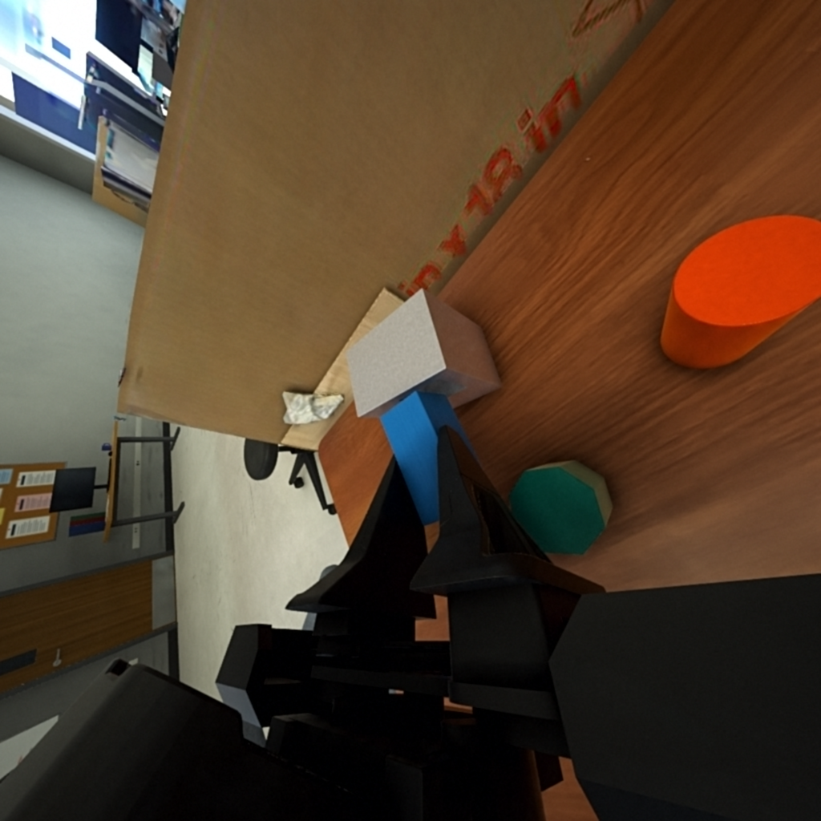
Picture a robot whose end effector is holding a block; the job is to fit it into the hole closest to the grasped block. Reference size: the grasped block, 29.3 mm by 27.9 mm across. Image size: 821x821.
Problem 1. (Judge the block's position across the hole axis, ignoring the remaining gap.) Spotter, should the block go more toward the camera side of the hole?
No

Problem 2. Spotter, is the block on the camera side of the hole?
Yes

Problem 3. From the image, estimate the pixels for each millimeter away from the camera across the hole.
0.6

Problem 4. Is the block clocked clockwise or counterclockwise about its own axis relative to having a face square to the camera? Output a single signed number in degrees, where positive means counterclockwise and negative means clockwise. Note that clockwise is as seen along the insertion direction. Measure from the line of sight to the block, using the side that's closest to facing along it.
+32

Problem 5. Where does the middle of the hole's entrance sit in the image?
(433, 394)

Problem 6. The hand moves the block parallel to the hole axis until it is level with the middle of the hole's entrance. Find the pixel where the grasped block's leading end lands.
(411, 396)

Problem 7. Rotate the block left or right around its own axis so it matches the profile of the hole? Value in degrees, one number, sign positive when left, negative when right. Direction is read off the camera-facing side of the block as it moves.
+2

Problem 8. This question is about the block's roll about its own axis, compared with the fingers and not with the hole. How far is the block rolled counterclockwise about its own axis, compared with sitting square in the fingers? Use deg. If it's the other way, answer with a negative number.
0

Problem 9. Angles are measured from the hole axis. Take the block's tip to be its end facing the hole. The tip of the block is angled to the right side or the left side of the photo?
It is angled to the left side.

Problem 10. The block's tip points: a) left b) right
a

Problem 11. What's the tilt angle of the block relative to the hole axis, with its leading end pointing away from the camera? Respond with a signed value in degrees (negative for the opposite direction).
+1

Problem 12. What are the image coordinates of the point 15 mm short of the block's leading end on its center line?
(424, 429)

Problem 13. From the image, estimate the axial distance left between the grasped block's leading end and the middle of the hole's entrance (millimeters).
5

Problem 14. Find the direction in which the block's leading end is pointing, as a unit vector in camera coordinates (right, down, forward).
[-0.39, -0.87, 0.30]

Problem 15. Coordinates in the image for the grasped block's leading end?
(413, 404)
